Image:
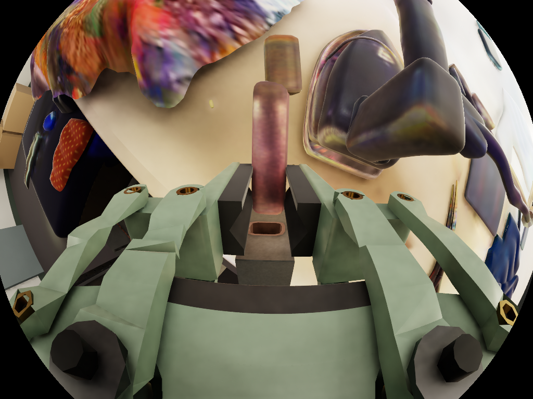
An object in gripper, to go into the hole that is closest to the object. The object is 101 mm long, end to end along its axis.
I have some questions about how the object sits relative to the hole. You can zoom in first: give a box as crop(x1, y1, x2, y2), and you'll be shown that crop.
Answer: crop(140, 80, 370, 310)
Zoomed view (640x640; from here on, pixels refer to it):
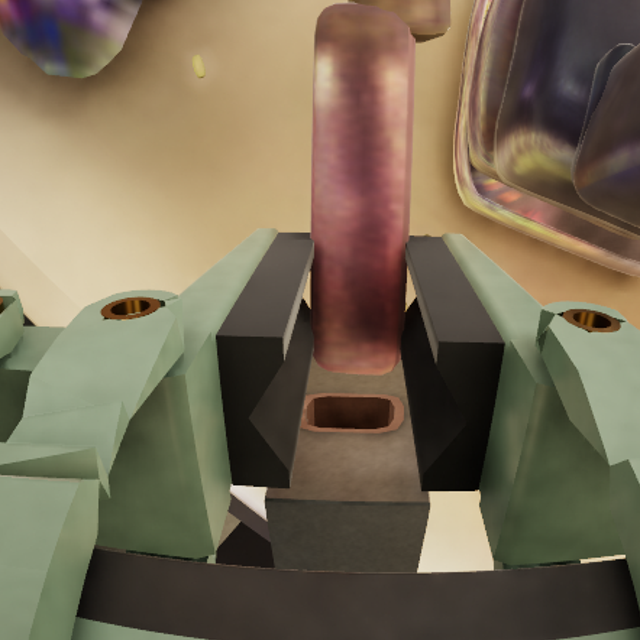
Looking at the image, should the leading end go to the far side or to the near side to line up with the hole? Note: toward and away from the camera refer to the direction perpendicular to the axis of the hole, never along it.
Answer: Far side
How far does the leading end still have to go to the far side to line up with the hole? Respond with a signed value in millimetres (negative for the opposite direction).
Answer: 9.4
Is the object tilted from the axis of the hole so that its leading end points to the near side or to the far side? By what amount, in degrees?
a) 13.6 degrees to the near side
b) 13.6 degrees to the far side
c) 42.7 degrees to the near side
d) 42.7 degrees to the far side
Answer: a
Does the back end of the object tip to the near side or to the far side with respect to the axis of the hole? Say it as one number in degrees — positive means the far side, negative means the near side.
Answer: 13.6
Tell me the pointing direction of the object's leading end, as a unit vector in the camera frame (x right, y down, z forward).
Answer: [-0.01, 0.95, 0.32]
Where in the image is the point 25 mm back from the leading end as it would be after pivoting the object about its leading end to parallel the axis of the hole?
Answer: (362, 259)
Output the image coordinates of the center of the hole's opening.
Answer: (350, 412)
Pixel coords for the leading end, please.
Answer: (358, 371)
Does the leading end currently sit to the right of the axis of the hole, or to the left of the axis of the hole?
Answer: Right
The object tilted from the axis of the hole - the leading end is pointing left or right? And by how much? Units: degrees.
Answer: 0.4 degrees right
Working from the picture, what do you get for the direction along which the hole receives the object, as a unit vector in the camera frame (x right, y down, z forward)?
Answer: [-0.02, 0.84, 0.54]
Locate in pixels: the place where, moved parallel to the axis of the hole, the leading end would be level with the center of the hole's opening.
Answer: (356, 439)
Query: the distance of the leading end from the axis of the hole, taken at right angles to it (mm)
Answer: 9.5
